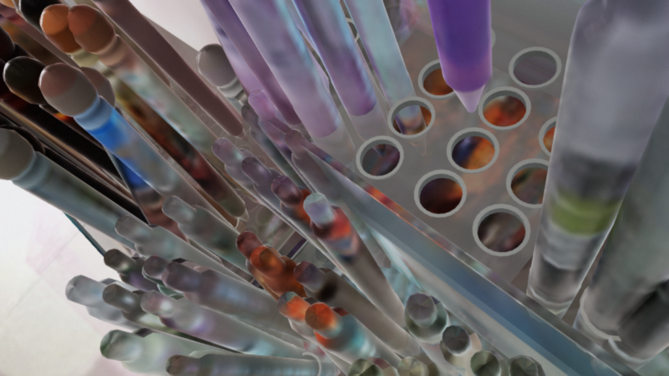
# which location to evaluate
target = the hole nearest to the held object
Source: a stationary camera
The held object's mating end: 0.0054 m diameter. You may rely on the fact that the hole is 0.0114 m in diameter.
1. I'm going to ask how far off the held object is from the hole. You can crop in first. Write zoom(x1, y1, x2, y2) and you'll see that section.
zoom(380, 0, 610, 230)
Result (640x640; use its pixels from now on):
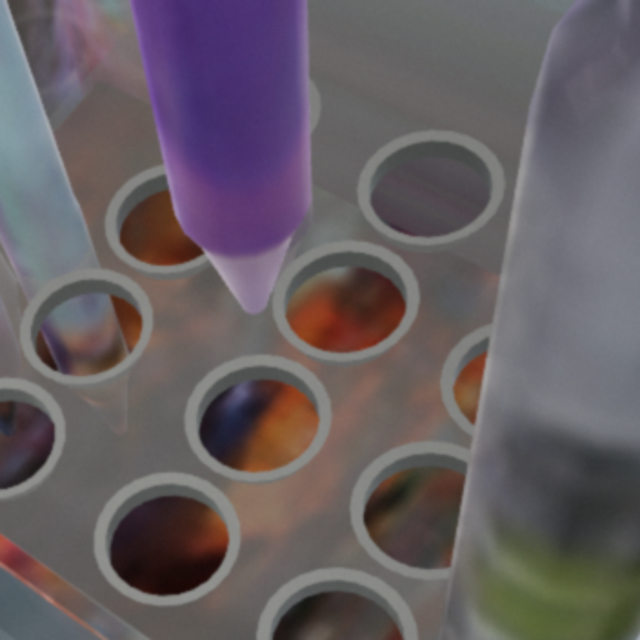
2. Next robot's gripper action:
It's lined up and straight, so guide it straight in.
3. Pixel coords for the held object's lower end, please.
[255, 310]
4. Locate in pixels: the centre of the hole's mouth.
[257, 416]
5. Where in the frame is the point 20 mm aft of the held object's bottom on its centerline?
[238, 164]
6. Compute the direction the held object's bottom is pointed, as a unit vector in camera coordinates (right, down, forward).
[0.28, 0.42, 0.86]
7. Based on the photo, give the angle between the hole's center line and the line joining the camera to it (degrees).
28
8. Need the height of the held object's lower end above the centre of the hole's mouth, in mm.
17
